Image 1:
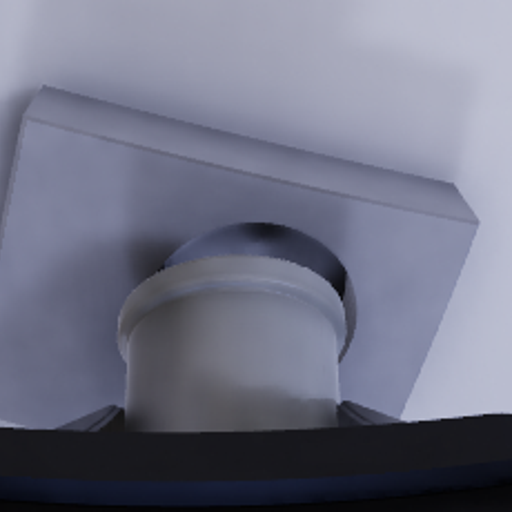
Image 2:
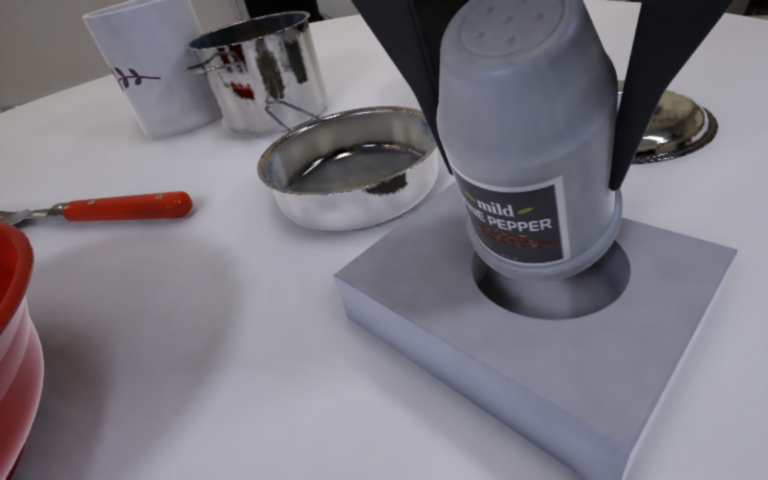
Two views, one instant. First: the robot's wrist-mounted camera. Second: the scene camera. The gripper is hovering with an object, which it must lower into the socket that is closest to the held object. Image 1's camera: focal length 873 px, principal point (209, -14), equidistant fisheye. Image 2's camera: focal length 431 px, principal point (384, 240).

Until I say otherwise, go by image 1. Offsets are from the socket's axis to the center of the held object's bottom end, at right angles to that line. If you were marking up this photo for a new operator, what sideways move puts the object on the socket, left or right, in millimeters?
Right, 3.9 mm
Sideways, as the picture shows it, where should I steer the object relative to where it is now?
Further right
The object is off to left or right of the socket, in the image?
Left
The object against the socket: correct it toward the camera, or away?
away
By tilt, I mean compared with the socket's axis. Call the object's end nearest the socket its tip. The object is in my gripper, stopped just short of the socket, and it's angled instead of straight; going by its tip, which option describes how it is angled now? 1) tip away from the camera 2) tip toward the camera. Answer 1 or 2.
2
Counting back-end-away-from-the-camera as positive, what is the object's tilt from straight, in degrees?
25 degrees
